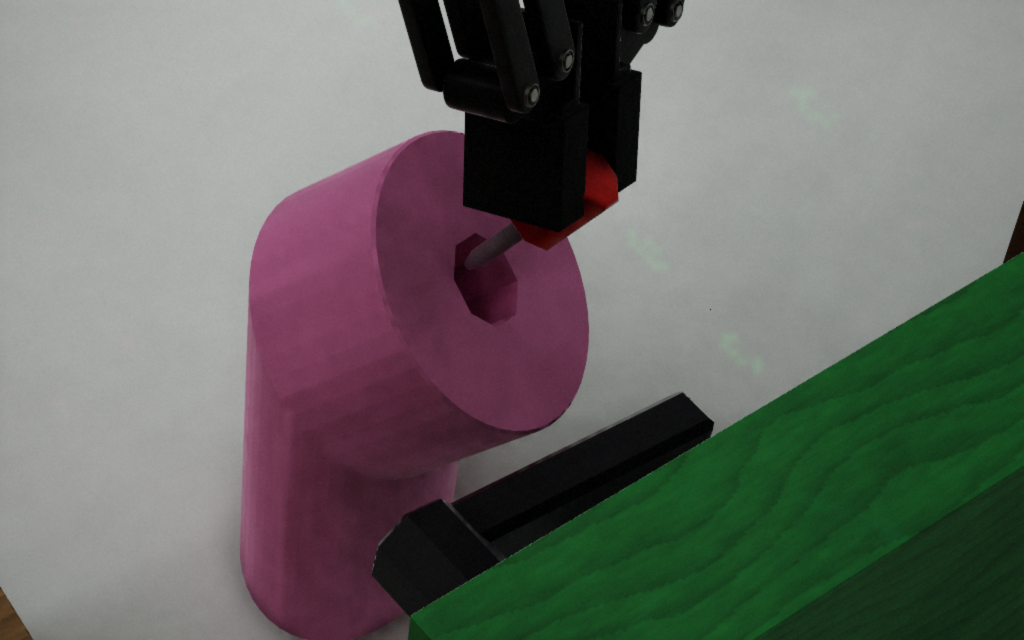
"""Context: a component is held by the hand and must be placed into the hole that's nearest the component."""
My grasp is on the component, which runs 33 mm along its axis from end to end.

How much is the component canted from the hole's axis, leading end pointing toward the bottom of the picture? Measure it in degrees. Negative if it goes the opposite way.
10
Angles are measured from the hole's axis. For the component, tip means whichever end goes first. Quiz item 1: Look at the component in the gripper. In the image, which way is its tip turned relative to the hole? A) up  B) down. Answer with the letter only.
B
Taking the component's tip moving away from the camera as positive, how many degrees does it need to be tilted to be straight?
-2°
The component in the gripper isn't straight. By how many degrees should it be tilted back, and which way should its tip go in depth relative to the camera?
2°, tip toward the camera
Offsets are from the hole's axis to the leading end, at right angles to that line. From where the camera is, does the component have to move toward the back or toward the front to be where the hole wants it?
back
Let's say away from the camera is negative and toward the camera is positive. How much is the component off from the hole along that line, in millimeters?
+7.9 mm
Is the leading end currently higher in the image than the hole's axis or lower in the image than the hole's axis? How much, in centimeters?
0.34 cm higher
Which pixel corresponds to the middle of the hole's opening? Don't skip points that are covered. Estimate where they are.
(486, 280)
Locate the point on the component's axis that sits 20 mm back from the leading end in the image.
(543, 212)
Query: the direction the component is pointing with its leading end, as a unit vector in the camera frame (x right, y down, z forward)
[-0.64, 0.43, 0.64]
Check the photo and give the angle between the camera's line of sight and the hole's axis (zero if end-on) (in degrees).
52
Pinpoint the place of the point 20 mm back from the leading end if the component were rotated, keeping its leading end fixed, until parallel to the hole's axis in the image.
(555, 229)
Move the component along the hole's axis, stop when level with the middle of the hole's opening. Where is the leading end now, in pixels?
(452, 272)
